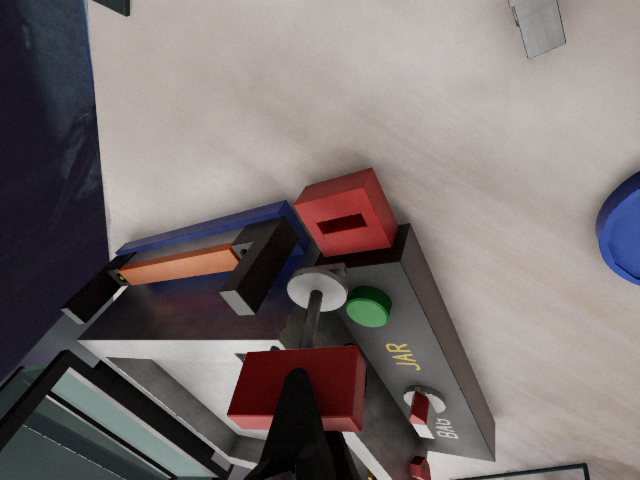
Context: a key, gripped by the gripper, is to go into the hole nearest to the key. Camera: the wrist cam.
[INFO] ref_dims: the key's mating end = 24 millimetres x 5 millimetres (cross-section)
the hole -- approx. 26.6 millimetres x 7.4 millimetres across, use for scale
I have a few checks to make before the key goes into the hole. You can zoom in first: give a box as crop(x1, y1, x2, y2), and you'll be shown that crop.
crop(160, 180, 410, 430)
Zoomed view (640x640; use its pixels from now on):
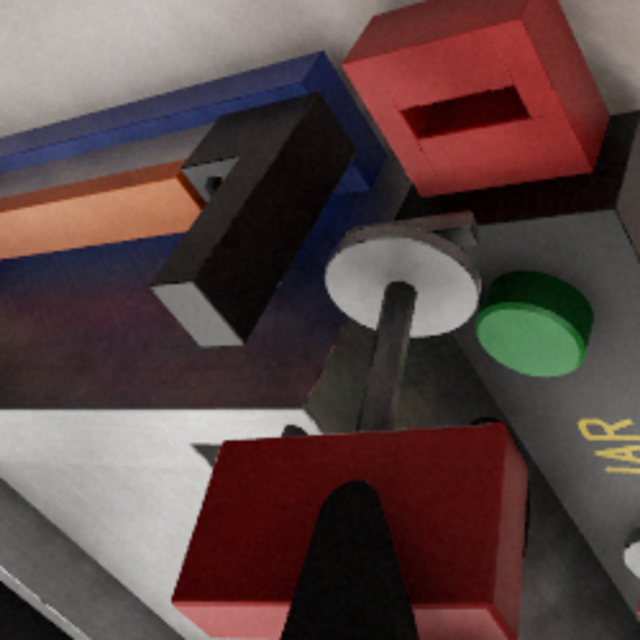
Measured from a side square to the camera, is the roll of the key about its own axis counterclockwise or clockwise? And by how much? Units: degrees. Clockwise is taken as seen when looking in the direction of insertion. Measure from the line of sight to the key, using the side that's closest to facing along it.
Counterclockwise, 27°
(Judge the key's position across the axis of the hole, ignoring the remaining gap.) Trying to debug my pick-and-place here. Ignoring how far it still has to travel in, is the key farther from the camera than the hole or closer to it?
Closer
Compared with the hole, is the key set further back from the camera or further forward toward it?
Further forward
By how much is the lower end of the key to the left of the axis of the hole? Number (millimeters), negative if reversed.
-0.6
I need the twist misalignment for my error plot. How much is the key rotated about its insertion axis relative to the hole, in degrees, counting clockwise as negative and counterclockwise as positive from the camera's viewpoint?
-8°
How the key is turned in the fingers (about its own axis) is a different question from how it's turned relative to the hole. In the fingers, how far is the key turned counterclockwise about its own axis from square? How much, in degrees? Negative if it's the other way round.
-9
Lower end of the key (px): [413, 224]
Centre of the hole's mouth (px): [462, 113]
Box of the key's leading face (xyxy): [349, 206, 480, 240]
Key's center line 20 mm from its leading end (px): [396, 315]
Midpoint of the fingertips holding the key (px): [371, 497]
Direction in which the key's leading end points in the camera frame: [0.15, -0.68, 0.72]
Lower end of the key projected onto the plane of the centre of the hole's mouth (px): [469, 106]
